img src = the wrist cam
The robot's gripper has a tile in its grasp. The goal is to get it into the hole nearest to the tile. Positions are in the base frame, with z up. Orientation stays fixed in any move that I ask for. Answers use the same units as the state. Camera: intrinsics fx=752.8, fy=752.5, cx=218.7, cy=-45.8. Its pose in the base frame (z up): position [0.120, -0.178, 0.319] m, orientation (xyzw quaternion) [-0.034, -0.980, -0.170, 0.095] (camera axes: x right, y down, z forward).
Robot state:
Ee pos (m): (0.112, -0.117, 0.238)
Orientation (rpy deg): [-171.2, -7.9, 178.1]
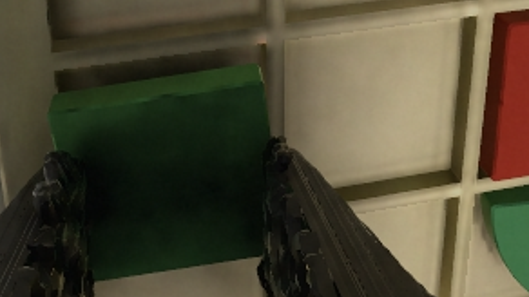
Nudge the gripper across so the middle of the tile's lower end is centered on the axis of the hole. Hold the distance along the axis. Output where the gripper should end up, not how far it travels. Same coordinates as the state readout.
(0.112, -0.117, 0.238)
